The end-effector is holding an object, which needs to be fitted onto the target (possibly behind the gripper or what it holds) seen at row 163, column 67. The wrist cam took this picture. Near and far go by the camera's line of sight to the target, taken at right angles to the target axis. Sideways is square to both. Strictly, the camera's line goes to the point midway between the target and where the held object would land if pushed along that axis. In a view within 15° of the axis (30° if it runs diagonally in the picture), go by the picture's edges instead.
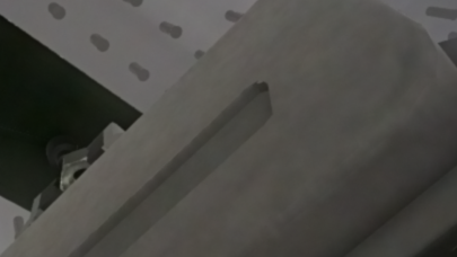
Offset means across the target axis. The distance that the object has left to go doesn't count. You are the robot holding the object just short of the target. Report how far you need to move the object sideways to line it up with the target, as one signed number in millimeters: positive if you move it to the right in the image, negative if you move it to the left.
-5.9 mm
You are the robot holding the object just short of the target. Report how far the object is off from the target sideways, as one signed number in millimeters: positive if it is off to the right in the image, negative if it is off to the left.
+5.9 mm
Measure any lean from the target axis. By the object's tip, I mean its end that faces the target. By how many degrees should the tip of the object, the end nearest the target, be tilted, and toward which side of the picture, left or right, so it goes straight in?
11° to the left
